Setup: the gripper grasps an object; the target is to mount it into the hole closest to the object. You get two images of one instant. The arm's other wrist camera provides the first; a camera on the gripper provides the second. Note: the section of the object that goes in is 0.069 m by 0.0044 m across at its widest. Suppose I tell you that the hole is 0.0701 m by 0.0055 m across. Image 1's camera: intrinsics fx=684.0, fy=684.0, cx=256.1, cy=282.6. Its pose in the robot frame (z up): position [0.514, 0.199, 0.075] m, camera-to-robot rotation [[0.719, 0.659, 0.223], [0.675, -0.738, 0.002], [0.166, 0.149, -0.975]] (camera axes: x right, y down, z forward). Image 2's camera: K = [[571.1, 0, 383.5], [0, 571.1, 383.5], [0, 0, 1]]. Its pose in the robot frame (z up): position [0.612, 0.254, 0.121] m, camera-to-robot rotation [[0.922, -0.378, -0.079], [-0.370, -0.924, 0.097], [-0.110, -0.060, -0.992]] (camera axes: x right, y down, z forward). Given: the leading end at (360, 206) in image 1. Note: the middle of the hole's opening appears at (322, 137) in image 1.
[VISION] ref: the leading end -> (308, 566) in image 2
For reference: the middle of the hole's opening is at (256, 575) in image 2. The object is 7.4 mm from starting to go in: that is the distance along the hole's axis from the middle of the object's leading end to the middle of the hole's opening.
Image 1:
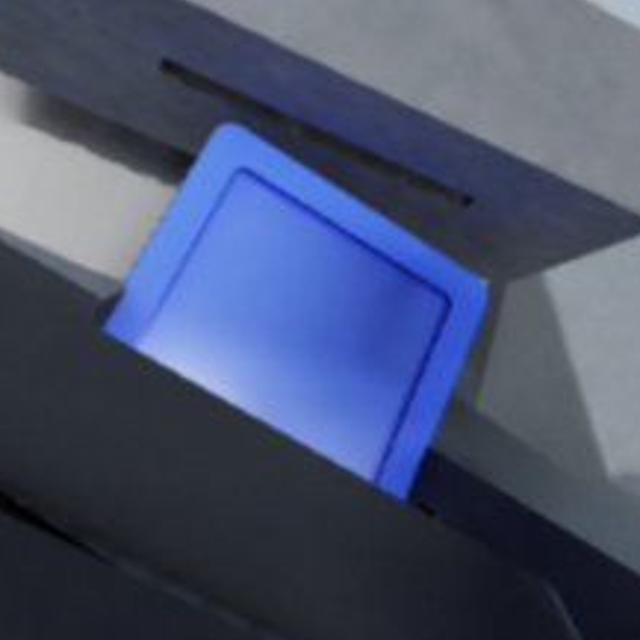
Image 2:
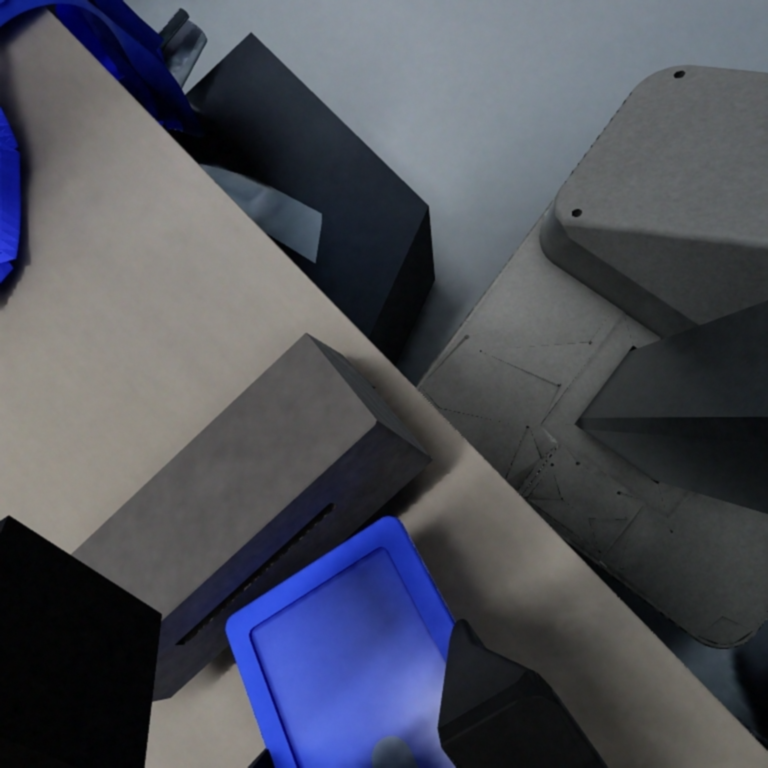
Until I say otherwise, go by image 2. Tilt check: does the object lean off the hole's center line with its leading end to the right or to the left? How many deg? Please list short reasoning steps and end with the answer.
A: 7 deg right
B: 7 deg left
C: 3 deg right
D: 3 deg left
Leading end at (308, 566)
50 mm back along its center line: (377, 725)
If it were straight, that would be at (396, 711)
The difference has a component of 23.0 px to the left
At about 3.68 px/mm, that's 23.0 / 3.68 = 6.2 mm
Its back end leans asin(6.2 / 50) = 7° that way, so its leading end points to the right
Answer: A

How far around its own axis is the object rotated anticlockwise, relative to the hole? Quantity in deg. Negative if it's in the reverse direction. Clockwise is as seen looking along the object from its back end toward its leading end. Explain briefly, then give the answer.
Across its leading end, its midline runs from (227, 618) to (391, 512)
Matched to the hole, that would run from (229, 618) to (390, 512)
So it's rolled about 1° clockwise
Answer: -1

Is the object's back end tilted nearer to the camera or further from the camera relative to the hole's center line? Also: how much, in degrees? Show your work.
If it were straight, the object would be seen about 70° from end-on
It's seen about 76° from end-on
Its back end leans 76 - 70 = 6° further from the camera, so its leading end points nearer to the camera
Answer: 6 deg further

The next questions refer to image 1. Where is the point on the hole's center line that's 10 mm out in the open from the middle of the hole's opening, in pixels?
(309, 179)

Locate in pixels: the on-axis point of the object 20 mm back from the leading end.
(320, 285)

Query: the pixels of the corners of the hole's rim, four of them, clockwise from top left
(163, 57), (477, 199), (462, 208), (158, 72)

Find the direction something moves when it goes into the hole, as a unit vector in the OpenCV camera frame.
[0.30, -0.90, 0.31]

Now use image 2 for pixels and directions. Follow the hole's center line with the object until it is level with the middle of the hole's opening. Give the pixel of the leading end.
(296, 548)

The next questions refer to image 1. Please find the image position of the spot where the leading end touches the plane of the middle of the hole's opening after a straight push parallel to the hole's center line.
(368, 176)
